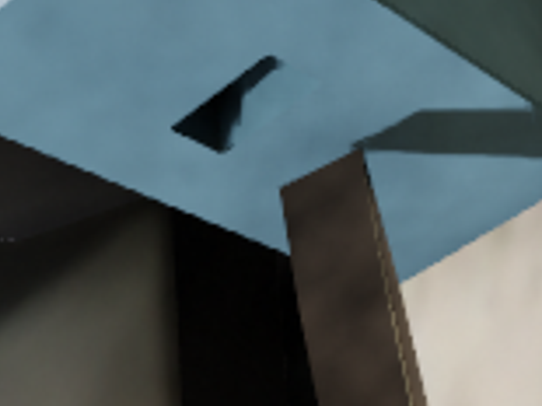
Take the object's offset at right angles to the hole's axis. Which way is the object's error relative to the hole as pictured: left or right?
Right
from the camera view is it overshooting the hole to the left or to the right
to the right
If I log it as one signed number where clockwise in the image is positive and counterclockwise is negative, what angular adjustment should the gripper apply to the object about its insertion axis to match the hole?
-12°
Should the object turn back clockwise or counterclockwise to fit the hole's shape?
counterclockwise
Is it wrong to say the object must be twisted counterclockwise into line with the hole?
No
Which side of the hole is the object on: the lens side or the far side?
the far side
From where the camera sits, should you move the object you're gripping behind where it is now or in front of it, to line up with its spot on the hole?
In front
